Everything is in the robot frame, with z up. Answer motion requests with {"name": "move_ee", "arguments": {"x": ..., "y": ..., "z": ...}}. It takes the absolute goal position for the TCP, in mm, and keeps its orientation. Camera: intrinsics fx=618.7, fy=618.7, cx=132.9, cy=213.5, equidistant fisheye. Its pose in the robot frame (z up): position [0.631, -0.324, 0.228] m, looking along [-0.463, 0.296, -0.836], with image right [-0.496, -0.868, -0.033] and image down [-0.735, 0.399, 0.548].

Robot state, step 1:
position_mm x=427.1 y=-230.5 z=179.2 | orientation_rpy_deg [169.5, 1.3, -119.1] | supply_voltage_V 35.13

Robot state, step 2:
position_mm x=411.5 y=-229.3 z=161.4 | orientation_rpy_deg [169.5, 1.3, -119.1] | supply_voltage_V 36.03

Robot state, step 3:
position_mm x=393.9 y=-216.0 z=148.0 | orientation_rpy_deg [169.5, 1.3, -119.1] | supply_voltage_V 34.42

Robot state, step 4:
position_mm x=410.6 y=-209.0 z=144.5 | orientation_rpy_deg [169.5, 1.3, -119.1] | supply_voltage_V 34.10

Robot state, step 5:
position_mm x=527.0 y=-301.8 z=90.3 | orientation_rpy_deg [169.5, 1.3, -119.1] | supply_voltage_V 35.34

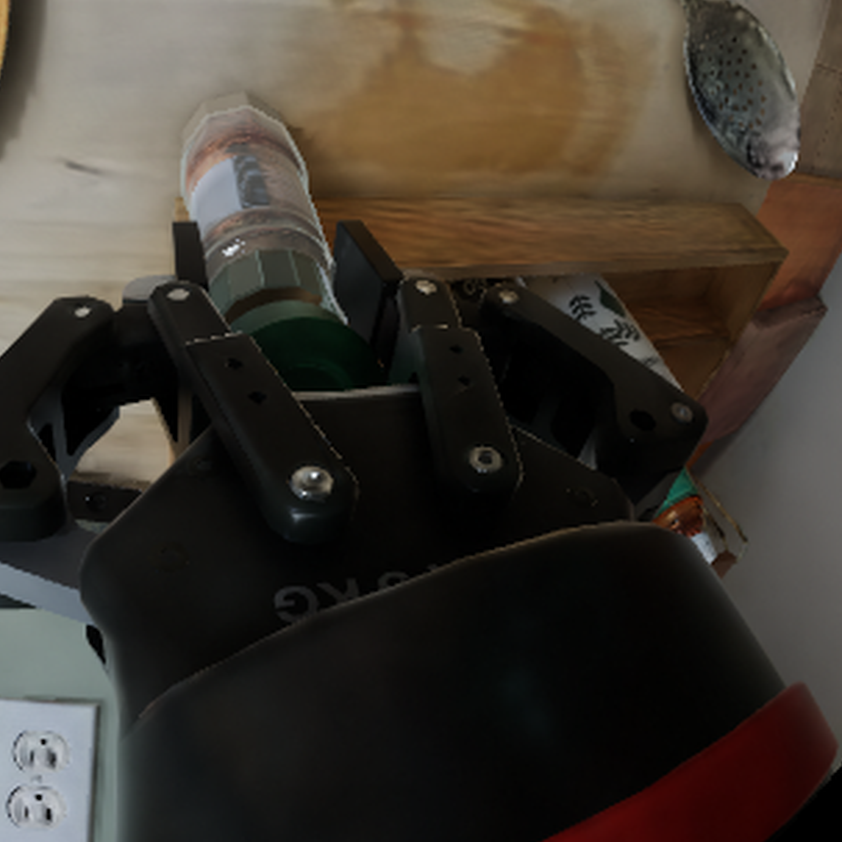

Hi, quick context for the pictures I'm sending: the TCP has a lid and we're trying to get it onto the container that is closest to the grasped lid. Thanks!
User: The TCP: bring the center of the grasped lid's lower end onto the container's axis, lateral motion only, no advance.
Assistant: {"name": "move_ee", "arguments": {"x": 526.9, "y": -301.9, "z": 90.3}}
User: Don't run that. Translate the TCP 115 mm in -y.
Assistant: {"name": "move_ee", "arguments": {"x": 527.0, "y": -416.8, "z": 90.3}}
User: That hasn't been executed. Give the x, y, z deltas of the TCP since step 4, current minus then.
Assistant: x=116.4 y=-92.8 z=-54.2
